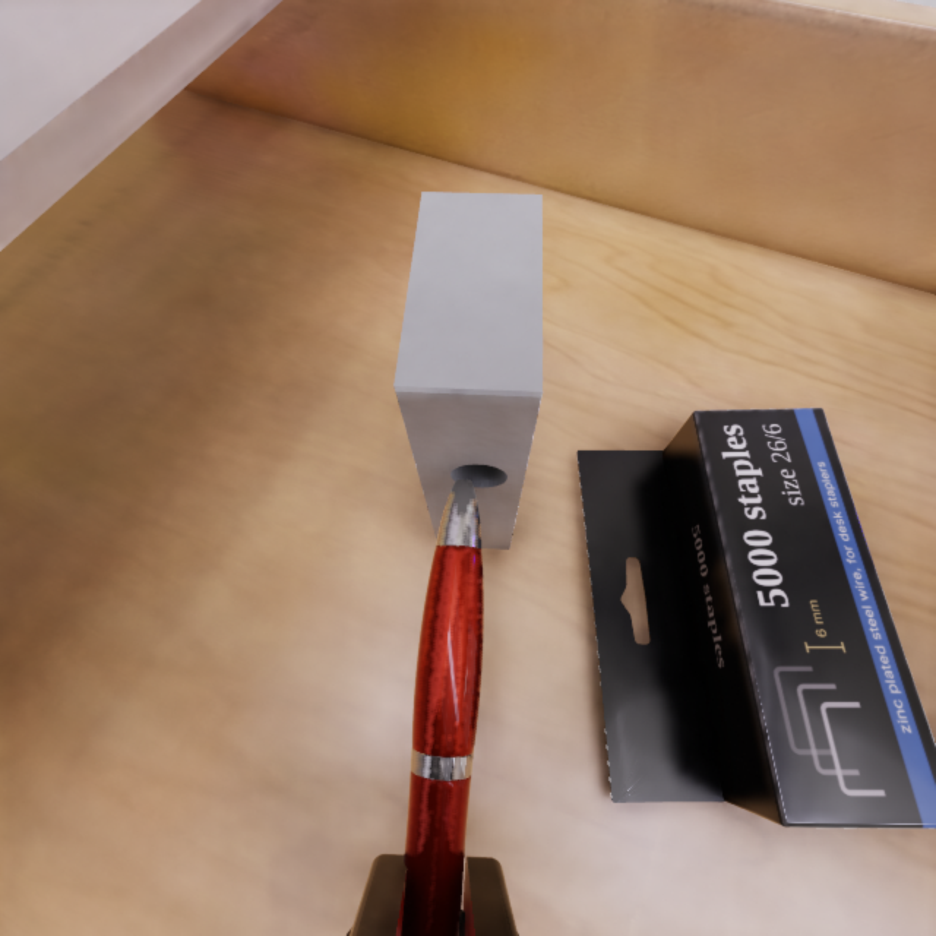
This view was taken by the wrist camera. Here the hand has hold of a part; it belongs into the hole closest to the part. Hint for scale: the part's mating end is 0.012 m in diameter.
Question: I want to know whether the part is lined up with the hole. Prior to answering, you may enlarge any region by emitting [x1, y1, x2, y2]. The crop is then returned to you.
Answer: [260, 360, 600, 700]
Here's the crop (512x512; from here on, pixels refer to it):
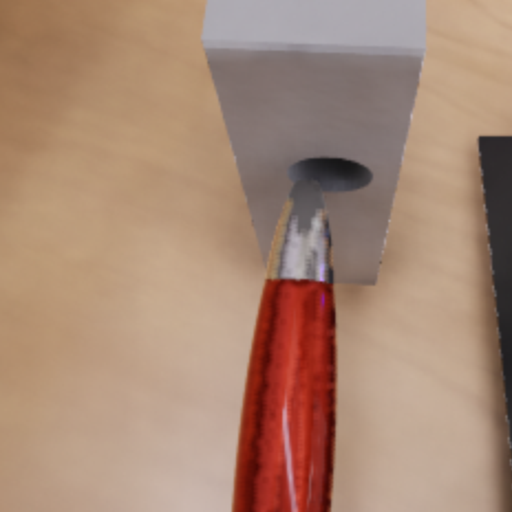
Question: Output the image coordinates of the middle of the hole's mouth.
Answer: (329, 175)
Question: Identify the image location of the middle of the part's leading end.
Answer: (307, 182)
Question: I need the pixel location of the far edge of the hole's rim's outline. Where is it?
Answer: (328, 192)
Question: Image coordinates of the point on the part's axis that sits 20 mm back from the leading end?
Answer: (296, 320)
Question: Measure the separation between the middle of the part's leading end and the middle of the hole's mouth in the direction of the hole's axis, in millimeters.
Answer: 2.7
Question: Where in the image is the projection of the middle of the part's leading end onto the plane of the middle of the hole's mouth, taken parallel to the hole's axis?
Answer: (308, 165)
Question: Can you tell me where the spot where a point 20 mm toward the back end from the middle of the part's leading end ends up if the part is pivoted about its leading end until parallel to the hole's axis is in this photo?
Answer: (297, 317)
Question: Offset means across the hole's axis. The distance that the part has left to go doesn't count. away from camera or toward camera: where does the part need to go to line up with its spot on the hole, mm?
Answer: away from camera, 3.4 mm
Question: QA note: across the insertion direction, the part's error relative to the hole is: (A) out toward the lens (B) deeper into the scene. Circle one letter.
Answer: A
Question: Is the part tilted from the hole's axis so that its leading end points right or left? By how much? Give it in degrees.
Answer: 1 deg right
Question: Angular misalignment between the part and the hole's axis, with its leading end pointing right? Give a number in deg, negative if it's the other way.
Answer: 1
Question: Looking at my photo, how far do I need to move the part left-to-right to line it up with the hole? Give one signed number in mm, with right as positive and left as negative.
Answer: +3.3 mm
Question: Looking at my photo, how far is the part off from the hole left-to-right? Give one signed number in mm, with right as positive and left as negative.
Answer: -3.3 mm
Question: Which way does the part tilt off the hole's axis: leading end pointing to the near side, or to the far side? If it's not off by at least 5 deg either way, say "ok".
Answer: Near side
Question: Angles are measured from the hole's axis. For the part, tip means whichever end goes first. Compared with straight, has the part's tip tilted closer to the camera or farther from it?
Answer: Closer to the camera.
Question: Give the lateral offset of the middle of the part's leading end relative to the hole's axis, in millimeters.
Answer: 4.7
